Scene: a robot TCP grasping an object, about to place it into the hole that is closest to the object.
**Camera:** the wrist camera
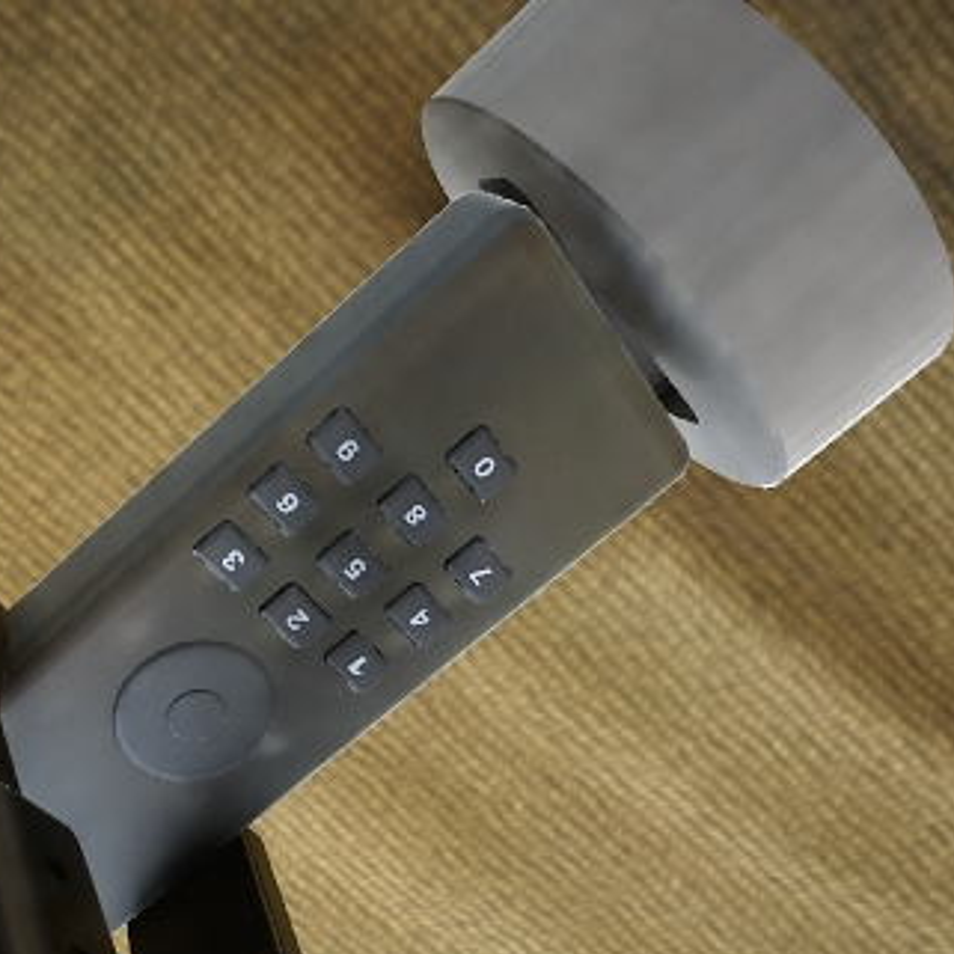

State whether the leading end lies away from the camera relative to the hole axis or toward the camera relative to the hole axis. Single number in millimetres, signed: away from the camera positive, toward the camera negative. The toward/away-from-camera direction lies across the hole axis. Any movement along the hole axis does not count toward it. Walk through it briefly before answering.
Leading end at (595, 323), hole at (588, 302)
Gap along the axis ≈ 6.8 mm
Pushed straight in, it lands at (639, 283)
Its miss has a component of 50.6 px toward the camera
Scale that way ≈ 1.95 px/mm
Offset = 50.6 / 1.95 = 25.9 mm
Answer: -25.9
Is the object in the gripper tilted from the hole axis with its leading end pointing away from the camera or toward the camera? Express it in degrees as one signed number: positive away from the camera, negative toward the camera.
0
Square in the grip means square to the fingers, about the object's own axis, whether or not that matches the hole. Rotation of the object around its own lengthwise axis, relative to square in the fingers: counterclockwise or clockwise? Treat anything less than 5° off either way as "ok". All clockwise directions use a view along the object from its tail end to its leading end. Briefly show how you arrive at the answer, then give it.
Across its leading end, its midline runs from (504, 188) to (672, 439)
Square in the fingers, that would run from (490, 185) to (690, 449)
So it's rolled about 12° clockwise
Answer: clockwise
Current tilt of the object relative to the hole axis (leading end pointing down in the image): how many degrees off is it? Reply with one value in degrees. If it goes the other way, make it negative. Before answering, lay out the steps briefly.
Leading end at (595, 323)
50 mm back along its center line: (288, 586)
If it were straight, that would be at (292, 590)
The difference has a component of 5.2 px up in the image
At about 7.55 px/mm, that's 5.2 / 7.55 = 0.7 mm
Its tail end leans asin(0.7 / 50) = 1° that way, so its leading end points down in the image
Answer: 1
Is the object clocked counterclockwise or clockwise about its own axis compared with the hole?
clockwise
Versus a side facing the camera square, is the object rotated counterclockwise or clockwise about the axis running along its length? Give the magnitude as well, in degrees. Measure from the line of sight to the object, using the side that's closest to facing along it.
clockwise, 32°
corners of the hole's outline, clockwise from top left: (472, 180), (511, 176), (707, 429), (651, 406)
